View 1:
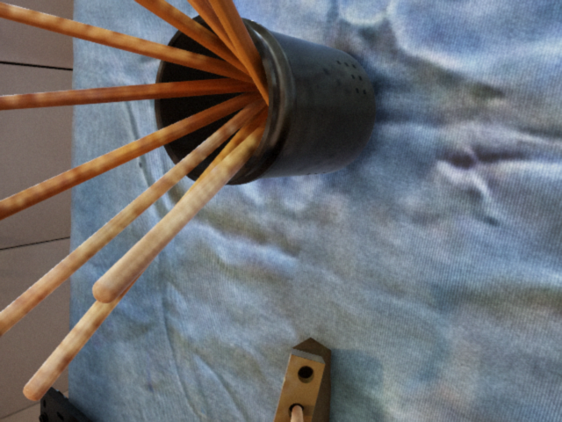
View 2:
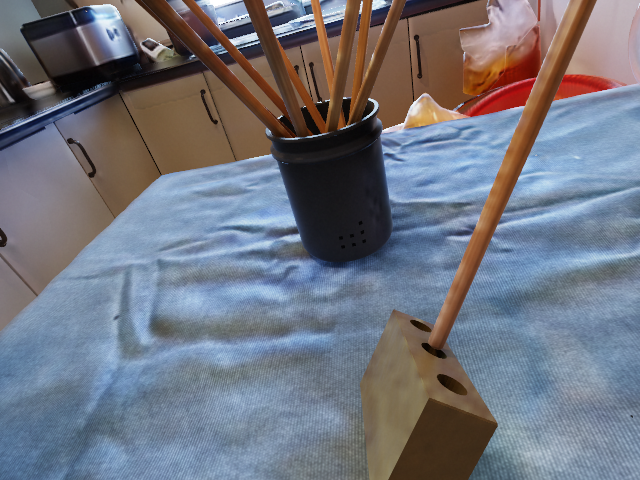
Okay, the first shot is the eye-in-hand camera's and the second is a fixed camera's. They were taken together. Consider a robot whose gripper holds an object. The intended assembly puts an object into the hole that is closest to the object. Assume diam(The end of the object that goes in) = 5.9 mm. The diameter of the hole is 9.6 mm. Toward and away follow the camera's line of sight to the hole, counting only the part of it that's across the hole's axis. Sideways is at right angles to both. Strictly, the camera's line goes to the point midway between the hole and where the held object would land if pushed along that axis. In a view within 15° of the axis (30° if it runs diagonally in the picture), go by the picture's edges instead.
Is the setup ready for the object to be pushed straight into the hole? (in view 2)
No. Tilt the object's tail end 3° to the right and 2° toward the viewer, pivoting on its leading end. Then push it straight in.
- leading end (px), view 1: (297,410)
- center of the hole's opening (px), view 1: (296,412)
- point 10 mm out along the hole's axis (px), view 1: (296,416)
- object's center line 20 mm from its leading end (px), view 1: (297,416)
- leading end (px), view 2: (434,347)
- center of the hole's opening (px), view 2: (433,350)
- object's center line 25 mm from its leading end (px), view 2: (461,284)
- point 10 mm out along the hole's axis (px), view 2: (445,326)
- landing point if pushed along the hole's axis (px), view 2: (433,349)
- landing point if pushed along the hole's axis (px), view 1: (297,410)
